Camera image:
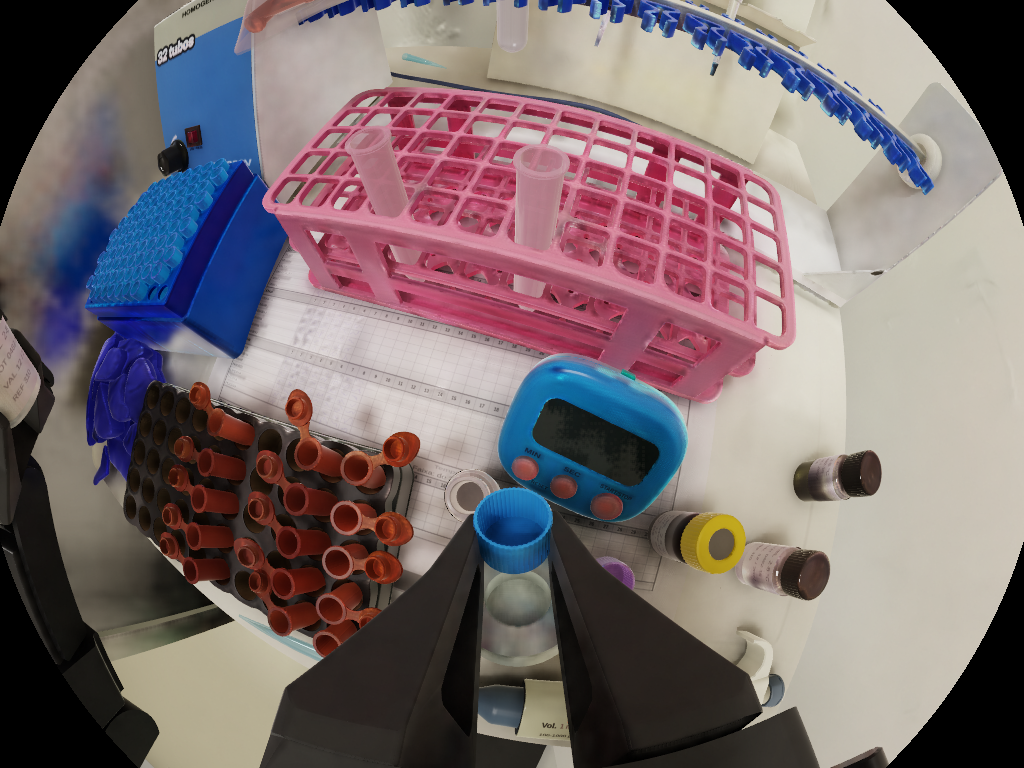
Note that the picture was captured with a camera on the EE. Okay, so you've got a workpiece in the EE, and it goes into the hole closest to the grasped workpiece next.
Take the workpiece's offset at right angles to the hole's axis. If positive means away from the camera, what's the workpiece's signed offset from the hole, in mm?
+1.7 mm

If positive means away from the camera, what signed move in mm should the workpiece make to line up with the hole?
-1.7 mm

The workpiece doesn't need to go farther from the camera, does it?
No, it doesn't.
